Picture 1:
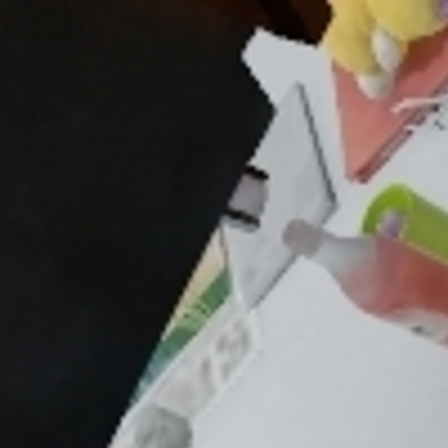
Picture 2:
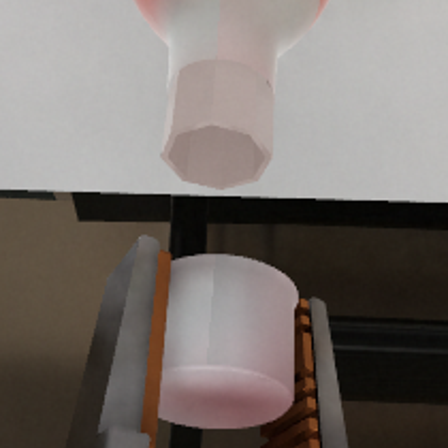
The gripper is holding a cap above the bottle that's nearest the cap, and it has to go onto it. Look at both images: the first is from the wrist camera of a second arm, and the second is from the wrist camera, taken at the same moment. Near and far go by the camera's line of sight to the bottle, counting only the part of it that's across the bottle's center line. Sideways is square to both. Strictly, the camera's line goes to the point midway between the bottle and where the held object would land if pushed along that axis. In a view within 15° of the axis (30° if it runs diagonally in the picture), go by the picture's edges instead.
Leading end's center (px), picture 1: (257, 202)
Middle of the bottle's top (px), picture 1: (291, 231)
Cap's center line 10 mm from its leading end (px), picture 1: (244, 196)
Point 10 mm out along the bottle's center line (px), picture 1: (278, 225)
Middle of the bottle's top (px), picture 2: (216, 157)
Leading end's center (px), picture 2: (221, 297)
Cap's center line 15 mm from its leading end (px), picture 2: (216, 365)
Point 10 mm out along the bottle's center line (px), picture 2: (213, 195)
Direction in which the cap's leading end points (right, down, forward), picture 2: [0.02, -0.81, 0.58]
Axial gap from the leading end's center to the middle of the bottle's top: 30.4 mm
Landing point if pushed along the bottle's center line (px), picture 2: (229, 177)
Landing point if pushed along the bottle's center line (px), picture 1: (295, 222)

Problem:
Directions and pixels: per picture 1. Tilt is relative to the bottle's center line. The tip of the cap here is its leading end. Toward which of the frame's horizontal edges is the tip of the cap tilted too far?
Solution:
Toward the top edge

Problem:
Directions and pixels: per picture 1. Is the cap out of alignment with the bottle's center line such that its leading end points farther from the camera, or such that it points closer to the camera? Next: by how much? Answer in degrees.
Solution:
2° closer

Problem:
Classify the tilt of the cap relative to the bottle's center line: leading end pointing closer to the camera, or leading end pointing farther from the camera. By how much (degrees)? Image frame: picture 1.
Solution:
2° closer

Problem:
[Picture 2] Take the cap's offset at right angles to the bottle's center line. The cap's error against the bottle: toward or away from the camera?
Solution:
Away

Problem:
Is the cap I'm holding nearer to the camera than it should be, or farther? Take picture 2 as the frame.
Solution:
It's farther than it should be.
